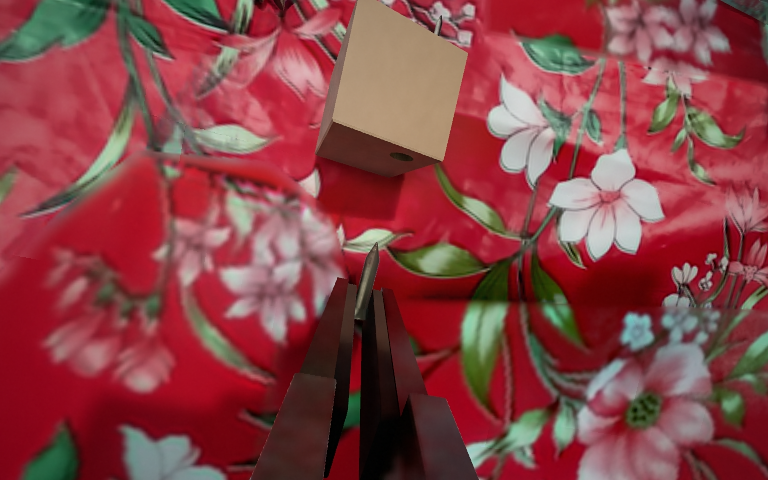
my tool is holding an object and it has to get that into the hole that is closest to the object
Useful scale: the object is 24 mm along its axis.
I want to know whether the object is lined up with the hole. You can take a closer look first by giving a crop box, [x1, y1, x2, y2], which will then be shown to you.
[300, 110, 550, 360]
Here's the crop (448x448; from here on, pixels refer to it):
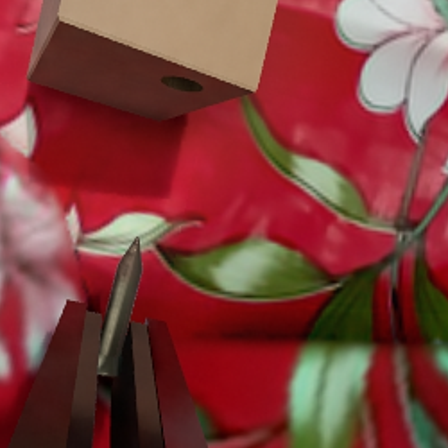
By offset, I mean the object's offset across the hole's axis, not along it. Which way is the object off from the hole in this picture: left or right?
left
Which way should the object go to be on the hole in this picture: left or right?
right
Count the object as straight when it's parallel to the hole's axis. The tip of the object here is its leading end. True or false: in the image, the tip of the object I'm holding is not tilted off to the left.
True
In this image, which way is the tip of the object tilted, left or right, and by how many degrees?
Right, 1.7 degrees
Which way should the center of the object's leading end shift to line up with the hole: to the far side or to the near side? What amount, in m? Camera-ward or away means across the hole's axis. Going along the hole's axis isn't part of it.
0.000 m
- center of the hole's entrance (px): (181,84)
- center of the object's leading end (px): (137,236)
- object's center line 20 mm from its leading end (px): (110,345)
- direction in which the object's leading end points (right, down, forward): [0.25, -0.97, -0.05]
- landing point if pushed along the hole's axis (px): (172,82)
